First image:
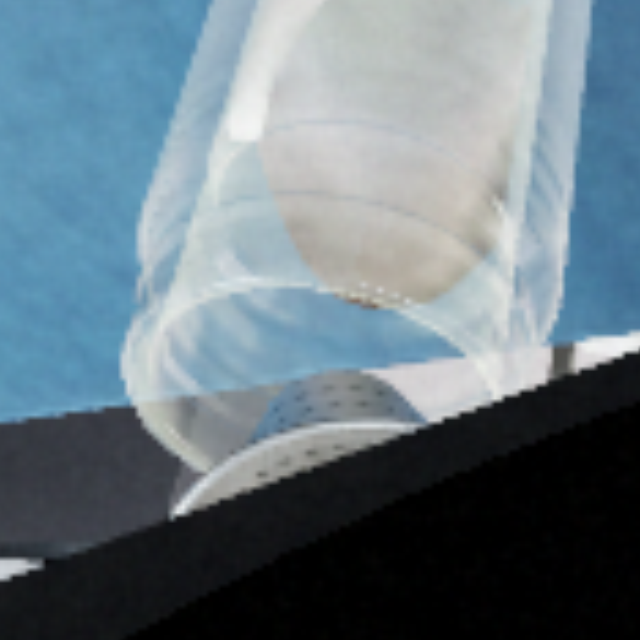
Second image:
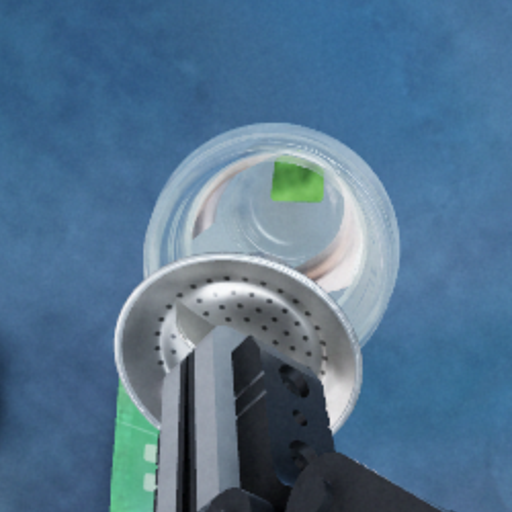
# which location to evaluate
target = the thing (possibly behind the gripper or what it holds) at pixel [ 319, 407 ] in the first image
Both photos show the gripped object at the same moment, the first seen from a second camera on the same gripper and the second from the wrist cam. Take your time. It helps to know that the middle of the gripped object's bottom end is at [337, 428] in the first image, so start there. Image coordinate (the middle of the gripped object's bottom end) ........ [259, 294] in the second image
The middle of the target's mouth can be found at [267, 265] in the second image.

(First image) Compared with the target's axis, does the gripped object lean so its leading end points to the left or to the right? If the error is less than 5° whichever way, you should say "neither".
Left

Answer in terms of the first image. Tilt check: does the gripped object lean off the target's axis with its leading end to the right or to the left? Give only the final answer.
Left

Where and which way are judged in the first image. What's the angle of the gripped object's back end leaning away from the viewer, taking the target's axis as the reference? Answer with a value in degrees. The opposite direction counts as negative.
-17

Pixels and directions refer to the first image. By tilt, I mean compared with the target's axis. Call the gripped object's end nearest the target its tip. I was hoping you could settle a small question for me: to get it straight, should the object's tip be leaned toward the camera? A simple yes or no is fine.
Yes

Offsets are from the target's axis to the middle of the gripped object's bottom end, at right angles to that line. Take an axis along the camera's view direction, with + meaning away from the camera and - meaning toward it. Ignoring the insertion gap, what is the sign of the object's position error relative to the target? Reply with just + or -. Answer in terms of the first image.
-

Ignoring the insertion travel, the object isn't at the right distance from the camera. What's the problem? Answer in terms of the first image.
It's too close to the camera.

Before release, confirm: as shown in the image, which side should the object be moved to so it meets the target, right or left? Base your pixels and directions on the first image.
Left

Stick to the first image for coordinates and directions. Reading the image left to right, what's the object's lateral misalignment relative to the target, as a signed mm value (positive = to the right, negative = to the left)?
+3.0 mm
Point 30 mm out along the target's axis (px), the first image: [278, 596]
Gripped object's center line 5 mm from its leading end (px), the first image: [340, 452]
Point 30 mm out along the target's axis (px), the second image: [259, 289]
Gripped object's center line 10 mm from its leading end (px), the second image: [251, 318]
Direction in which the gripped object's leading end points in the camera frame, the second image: [0.15, -0.49, 0.86]
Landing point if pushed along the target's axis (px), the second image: [260, 289]
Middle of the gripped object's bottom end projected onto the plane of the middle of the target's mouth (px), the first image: [344, 393]

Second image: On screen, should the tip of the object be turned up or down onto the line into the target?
down

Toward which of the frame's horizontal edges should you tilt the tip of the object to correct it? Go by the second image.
Toward the bottom edge
